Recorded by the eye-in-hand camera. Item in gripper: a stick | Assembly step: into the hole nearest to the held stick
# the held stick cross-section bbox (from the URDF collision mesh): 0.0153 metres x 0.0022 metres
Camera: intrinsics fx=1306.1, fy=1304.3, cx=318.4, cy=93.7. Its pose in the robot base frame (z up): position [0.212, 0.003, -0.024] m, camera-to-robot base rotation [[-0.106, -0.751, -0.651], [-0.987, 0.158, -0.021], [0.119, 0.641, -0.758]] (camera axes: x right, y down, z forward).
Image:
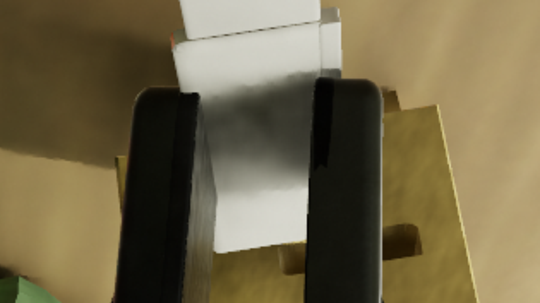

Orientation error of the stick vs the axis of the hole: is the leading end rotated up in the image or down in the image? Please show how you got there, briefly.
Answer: Leading end at (277, 238)
30 mm back along its center line: (262, 105)
If it were straight, that would be at (257, 161)
The difference has a component of 58.0 px up in the image
At about 9.73 px/mm, that's 58.0 / 9.73 = 6.0 mm
Its rear end leans asin(6.0 / 30) = 12° that way, so its leading end points down in the image
=> down
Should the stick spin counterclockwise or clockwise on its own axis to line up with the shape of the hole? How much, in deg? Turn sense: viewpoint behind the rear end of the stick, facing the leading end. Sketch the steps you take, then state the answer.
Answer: Across its leading end, its midline runs from (213, 248) to (341, 228)
Matched to the hole, that would run from (213, 247) to (341, 228)
So it's rolled about 0°
=> 0°
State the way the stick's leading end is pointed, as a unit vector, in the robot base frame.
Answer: [-0.95, 0.04, -0.30]
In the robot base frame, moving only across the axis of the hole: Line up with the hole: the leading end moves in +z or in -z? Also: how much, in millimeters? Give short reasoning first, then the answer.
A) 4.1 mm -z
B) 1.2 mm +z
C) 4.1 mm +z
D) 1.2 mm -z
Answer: Move right ≈ 8.4 mm, along [-0.07, -0.99, 0.14]
Move down in the image ≈ 0.0 mm, along [-0.48, 0.16, 0.87]
z: 8.4 × 0.14 + 0.0 × 0.87 = 1.2 mm
=> B
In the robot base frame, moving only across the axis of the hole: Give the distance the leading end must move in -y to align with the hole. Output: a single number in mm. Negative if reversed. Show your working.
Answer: Move right ≈ 8.4 mm, along [-0.07, -0.99, 0.14]
Move down in the image ≈ 0.0 mm, along [-0.48, 0.16, 0.87]
y: 8.4 × -0.99 + 0.0 × 0.16 = -8.3 mm
=> 8.3
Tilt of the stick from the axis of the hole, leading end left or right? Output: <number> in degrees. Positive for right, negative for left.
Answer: -1
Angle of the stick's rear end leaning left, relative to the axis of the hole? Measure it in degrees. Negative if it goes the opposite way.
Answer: -1
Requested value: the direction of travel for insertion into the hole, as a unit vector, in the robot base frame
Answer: [-0.88, 0.00, -0.48]
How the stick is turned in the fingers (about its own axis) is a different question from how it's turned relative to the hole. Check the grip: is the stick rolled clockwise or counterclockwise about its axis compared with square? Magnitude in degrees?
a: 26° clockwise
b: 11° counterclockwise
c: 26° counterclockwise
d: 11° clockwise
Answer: b
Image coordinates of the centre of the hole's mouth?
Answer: (349, 249)
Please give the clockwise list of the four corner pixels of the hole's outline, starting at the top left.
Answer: (276, 244), (416, 221), (423, 254), (282, 278)
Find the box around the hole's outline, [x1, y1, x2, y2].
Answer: [276, 221, 423, 278]
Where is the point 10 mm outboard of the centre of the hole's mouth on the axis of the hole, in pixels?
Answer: (348, 228)
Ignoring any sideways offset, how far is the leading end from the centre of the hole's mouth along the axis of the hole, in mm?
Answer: Unclear when looking along the axis: about 0 to 9 mm. A side view would settle it.
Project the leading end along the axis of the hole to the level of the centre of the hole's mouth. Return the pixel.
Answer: (280, 250)
